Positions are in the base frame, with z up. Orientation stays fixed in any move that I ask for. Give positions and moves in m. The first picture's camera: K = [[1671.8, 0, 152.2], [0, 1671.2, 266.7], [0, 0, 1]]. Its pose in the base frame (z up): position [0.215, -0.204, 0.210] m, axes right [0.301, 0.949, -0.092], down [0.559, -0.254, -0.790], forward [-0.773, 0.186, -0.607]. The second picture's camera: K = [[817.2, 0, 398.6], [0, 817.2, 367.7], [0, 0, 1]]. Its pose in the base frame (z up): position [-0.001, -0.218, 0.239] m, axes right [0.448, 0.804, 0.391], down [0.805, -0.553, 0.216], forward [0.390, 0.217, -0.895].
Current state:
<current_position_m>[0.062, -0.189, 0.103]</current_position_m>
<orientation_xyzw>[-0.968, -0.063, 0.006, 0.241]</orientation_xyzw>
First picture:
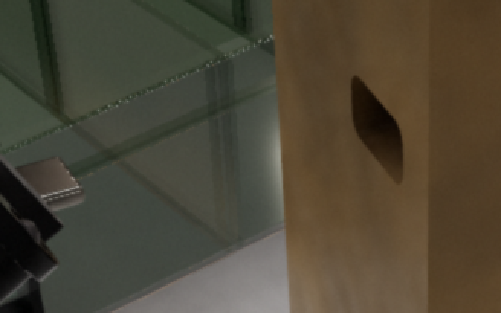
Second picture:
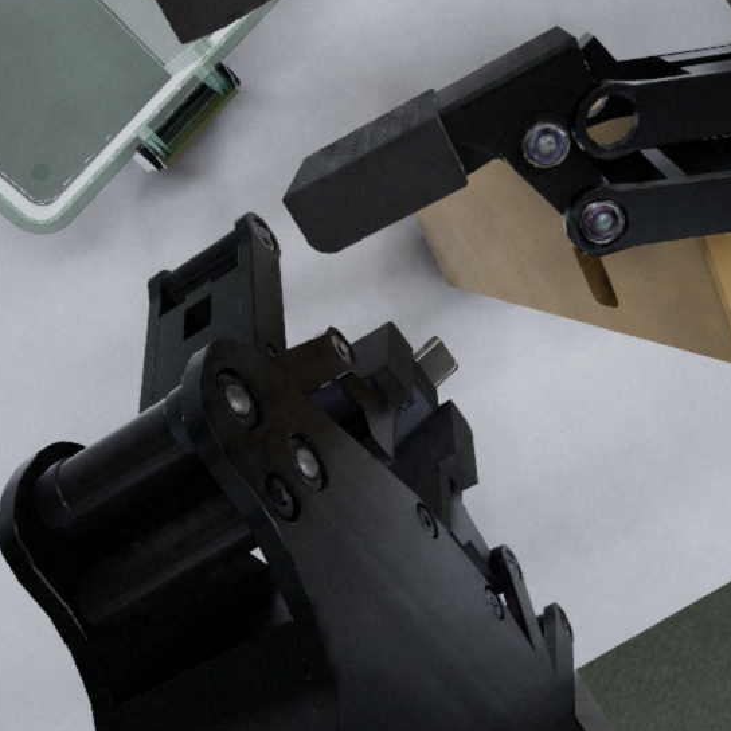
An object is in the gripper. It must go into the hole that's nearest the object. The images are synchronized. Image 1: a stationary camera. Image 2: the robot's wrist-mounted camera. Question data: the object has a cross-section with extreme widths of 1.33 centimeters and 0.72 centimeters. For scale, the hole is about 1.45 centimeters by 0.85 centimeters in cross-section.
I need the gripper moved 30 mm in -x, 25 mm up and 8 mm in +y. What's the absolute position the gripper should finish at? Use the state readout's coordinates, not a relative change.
[0.032, -0.181, 0.128]
